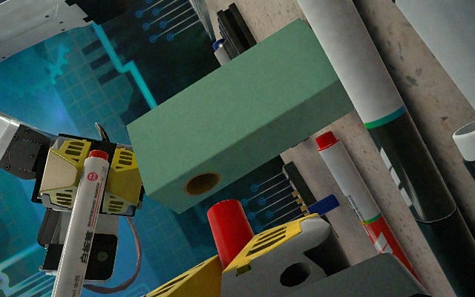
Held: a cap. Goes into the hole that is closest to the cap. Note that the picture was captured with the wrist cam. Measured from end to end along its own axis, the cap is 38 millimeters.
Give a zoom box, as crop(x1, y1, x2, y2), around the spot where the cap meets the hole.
crop(110, 100, 300, 290)
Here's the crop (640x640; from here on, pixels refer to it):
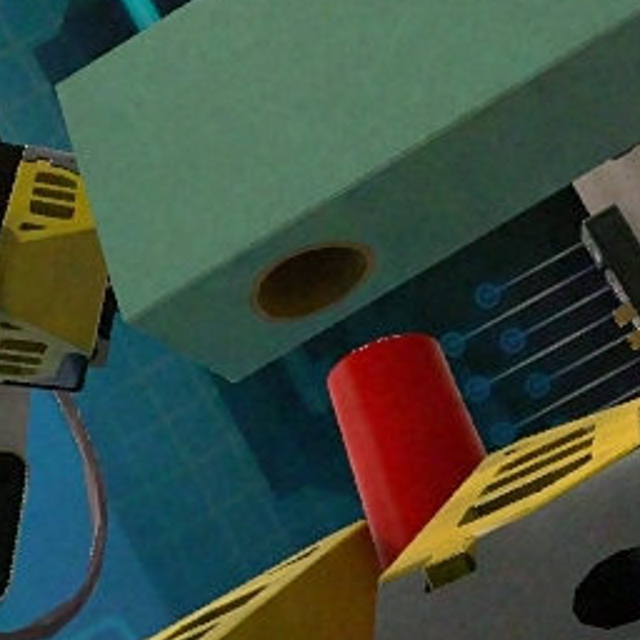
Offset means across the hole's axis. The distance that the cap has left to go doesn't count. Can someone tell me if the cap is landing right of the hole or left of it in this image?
It's landing right of it.
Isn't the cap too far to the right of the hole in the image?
Yes
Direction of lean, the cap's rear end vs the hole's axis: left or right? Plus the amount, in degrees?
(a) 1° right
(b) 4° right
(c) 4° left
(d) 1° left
c
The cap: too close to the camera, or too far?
Too close
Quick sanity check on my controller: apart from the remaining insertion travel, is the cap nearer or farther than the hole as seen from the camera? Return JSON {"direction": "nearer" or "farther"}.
{"direction": "nearer"}
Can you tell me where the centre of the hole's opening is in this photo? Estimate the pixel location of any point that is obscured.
(311, 282)
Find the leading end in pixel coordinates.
(384, 365)
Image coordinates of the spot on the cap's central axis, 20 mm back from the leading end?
(435, 510)
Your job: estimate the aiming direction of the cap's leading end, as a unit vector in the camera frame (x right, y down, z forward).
[-0.33, -0.75, 0.57]
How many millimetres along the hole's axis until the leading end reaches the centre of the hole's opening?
21.3 mm
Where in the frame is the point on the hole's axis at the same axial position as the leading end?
(364, 405)
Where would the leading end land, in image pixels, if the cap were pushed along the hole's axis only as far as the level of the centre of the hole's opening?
(327, 239)
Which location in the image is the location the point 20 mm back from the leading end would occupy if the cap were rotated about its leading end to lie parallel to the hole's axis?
(446, 505)
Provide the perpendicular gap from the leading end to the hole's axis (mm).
10.1 mm
